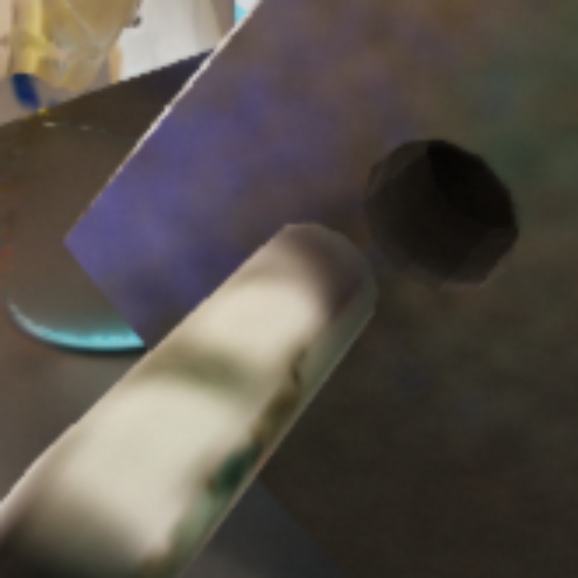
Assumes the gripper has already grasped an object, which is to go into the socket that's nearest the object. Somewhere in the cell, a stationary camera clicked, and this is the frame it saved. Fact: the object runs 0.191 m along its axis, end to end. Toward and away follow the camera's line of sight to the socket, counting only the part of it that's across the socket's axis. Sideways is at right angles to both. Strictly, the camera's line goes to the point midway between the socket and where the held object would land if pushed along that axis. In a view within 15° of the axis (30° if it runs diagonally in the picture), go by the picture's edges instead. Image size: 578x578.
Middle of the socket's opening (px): (438, 218)
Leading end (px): (321, 277)
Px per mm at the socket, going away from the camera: 8.0
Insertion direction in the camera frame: [0.47, -0.35, 0.81]
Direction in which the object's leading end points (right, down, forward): [0.44, -0.43, 0.79]
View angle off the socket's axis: 34°
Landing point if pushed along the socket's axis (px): (416, 192)
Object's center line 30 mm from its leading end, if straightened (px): (84, 483)
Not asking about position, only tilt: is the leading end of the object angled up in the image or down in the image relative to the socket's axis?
Up
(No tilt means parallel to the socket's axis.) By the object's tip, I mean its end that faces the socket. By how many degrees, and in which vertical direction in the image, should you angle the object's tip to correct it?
4° down
